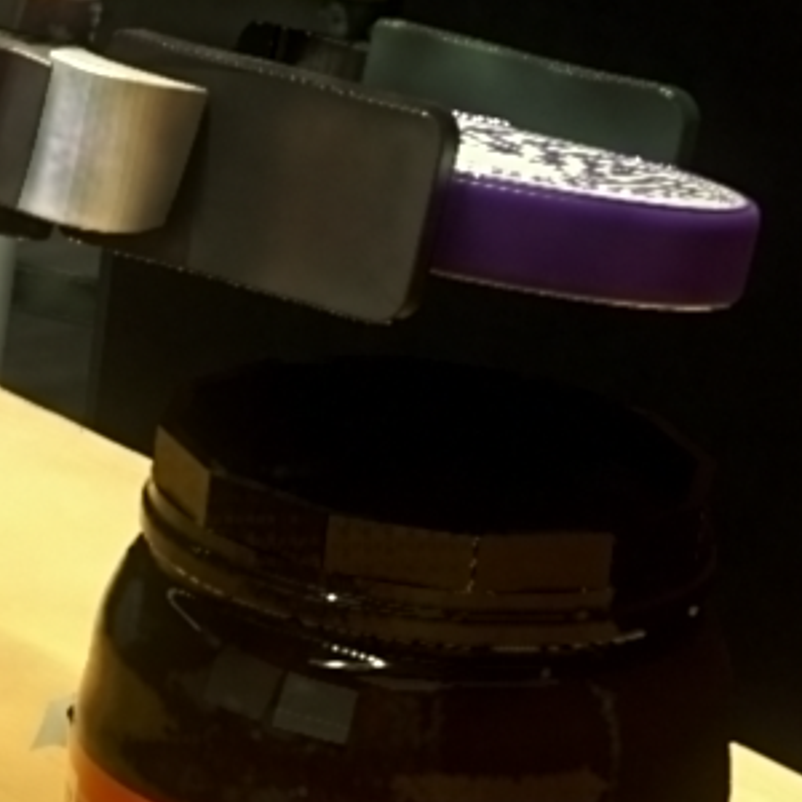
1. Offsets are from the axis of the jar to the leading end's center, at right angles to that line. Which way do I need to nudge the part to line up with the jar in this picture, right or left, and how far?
Right, 3.3 mm
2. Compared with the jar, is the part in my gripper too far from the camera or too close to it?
It's too close to the camera.
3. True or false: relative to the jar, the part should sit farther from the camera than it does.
True
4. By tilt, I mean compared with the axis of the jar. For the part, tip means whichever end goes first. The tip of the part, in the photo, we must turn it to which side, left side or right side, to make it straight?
right
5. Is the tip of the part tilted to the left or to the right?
The tip is tilted to the left.
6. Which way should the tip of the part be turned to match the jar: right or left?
Right
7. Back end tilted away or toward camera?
away
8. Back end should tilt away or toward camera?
toward
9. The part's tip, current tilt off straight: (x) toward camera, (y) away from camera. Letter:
x
